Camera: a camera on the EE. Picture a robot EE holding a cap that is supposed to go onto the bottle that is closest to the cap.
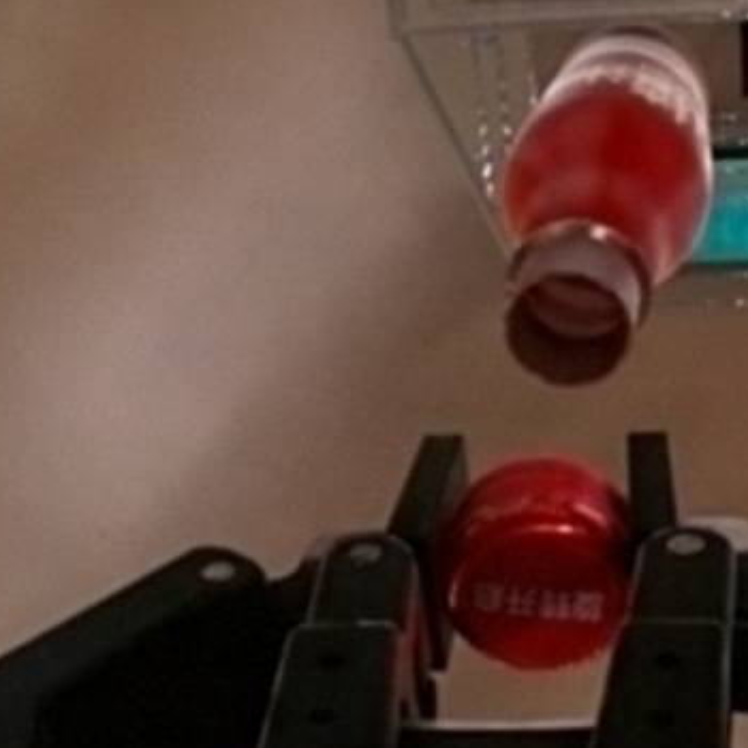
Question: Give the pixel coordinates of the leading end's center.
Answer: (544, 535)
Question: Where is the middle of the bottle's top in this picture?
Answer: (567, 331)
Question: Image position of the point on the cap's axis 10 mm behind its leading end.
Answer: (541, 568)
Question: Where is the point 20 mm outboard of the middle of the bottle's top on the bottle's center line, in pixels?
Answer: (550, 388)
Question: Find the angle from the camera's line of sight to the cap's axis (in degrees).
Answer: 29.5
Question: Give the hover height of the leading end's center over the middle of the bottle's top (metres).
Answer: 0.0367
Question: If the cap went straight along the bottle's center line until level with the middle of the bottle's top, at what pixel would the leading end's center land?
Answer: (573, 411)
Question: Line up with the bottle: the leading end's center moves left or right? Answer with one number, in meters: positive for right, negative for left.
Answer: -0.0049
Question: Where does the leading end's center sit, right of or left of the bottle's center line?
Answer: right
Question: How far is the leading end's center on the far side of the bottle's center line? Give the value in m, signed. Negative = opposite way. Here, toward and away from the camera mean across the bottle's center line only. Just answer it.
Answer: 0.0161
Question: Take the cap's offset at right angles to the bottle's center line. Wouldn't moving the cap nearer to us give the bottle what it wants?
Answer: Yes
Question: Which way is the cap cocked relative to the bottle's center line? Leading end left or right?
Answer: left
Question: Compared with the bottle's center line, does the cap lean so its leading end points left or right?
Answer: left
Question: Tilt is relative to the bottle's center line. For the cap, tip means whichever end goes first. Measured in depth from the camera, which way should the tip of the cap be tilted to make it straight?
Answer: Toward the camera
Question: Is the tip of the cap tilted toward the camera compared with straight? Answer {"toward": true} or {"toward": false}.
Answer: {"toward": false}
